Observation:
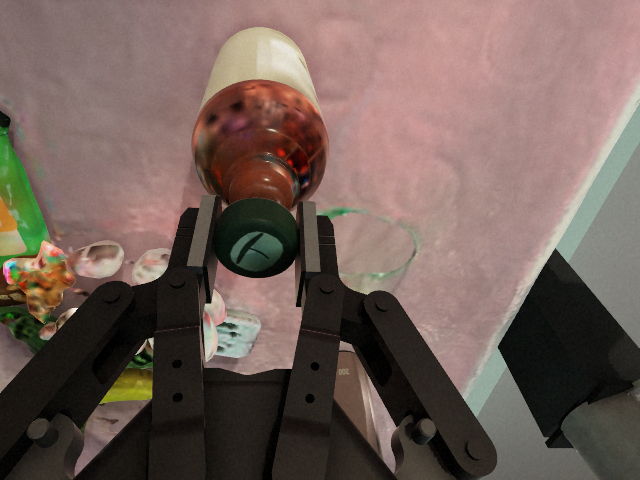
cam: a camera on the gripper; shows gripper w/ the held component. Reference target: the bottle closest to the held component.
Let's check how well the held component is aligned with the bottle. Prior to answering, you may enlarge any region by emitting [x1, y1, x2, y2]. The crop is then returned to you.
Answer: [190, 160, 320, 290]
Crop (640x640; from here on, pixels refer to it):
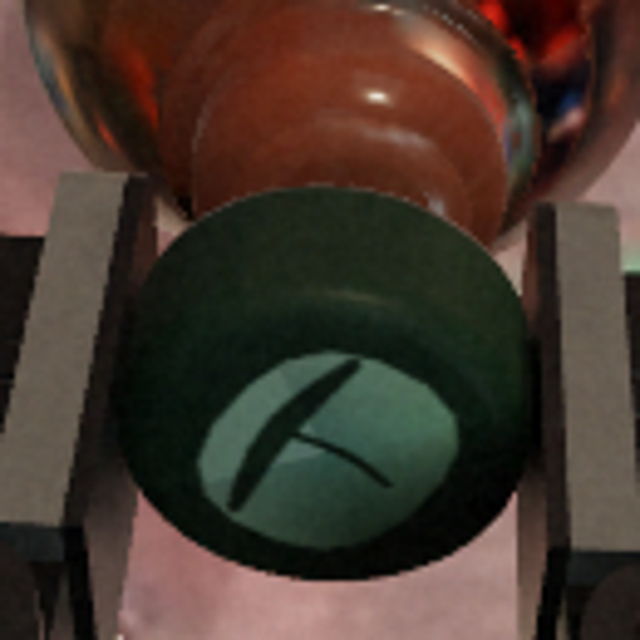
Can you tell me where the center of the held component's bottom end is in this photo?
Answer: [337, 329]
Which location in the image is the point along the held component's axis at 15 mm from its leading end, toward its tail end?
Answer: [330, 452]
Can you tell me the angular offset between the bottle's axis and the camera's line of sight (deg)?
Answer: 32.8°
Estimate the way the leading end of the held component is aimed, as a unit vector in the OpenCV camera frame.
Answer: [-0.07, -0.63, 0.77]
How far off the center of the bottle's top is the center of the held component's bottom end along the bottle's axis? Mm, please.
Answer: 6.8 mm
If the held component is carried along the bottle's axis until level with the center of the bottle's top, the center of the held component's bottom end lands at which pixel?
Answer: [339, 280]
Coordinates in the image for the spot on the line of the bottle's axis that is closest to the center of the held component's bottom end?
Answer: [346, 276]
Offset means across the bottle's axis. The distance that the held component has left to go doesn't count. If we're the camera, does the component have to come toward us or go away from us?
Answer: toward us
